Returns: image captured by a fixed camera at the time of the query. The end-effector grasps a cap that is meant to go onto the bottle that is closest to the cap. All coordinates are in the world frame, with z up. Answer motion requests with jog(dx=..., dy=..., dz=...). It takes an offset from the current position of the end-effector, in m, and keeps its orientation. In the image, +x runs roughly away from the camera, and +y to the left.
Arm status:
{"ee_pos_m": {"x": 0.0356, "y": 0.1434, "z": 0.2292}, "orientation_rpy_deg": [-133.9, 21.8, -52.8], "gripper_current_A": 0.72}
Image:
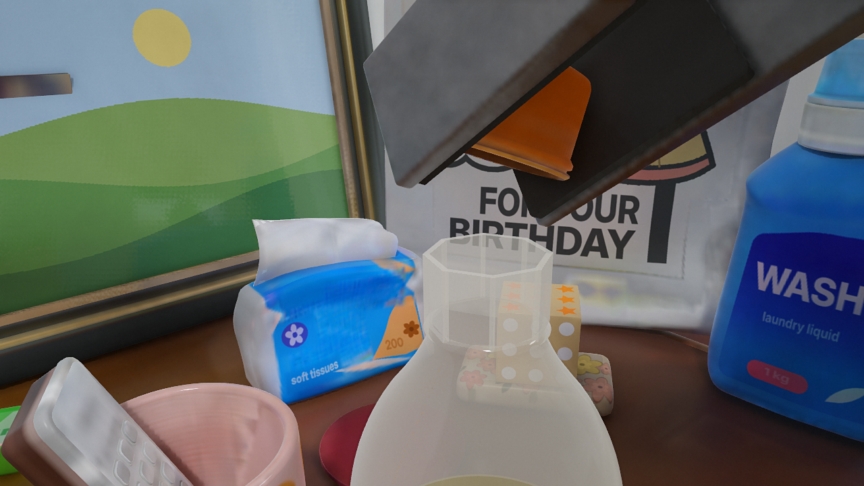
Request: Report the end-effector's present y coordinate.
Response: 0.1434 m
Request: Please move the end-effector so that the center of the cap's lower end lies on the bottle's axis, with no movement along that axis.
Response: jog(dx=0.0009, dy=-0.0006, dz=0.0000)
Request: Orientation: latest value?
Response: [-133.9, 21.8, -52.8]
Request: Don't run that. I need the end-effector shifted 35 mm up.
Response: jog(dx=0.0000, dy=0.0000, dz=0.0350)
